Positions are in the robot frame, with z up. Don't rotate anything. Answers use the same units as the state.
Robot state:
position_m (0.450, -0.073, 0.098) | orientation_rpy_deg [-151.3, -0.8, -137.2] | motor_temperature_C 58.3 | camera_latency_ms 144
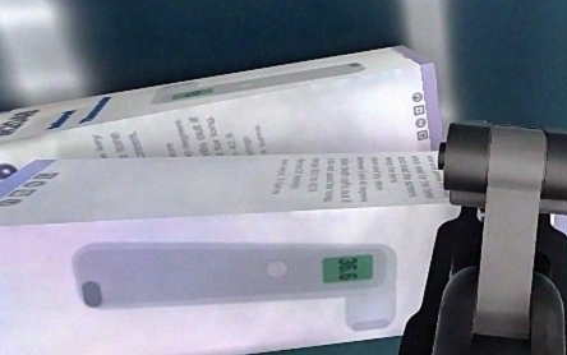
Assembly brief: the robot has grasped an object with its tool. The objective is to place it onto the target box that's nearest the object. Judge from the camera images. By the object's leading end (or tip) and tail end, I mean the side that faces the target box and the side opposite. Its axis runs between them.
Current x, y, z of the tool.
(0.450, -0.073, 0.098)
